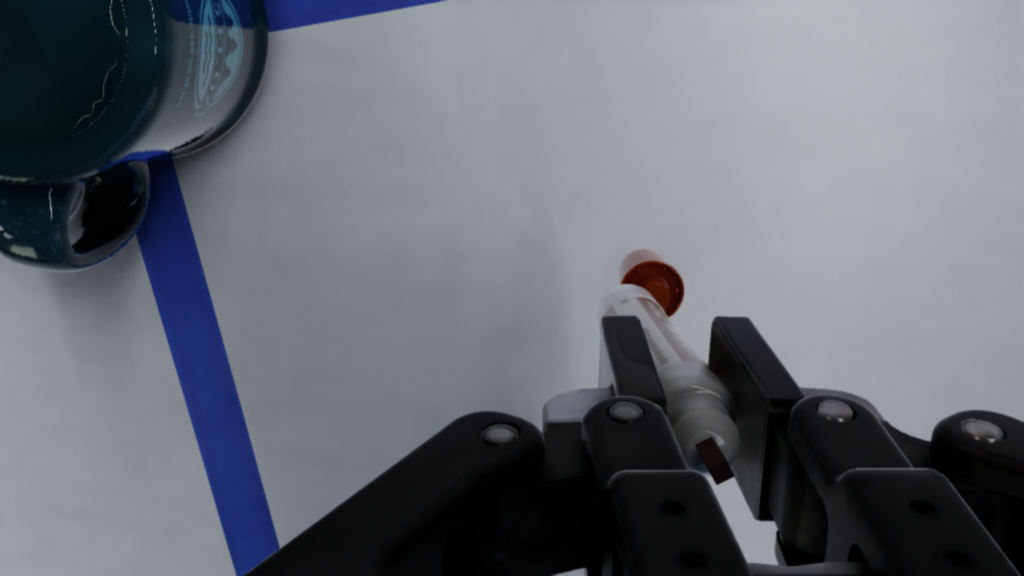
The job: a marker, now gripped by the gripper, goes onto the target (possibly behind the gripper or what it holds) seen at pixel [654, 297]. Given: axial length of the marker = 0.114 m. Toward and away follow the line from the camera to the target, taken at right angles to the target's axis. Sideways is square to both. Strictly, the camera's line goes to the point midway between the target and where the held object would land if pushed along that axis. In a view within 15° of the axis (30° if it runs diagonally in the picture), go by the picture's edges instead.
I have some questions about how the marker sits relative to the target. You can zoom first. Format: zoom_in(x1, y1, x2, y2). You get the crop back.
zoom_in(530, 230, 690, 390)
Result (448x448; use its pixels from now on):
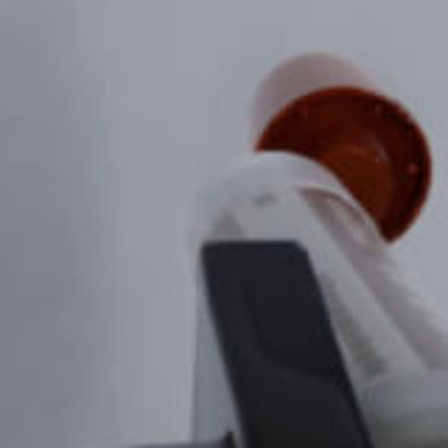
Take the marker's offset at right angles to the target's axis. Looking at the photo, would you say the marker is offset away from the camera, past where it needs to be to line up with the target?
Yes
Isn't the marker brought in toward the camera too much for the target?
No
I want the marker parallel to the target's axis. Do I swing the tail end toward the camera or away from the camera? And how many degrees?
away, 4°
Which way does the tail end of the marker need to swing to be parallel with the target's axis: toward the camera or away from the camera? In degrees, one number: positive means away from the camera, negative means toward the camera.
4
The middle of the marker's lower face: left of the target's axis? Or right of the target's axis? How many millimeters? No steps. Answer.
left, 9 mm
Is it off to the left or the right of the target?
left
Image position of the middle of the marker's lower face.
x=269, y=238
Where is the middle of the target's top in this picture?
x=348, y=189
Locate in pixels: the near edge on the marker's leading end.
x=237, y=156
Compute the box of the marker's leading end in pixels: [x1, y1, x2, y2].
[179, 150, 359, 326]
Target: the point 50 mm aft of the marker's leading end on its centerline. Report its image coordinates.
x=350, y=372
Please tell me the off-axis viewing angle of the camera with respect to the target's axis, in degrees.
18°
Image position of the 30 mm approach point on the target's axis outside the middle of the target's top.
x=391, y=286
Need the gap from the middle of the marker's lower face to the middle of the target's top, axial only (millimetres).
2 mm
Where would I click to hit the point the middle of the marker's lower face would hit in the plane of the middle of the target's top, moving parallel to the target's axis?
x=267, y=231
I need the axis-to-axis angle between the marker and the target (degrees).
6°
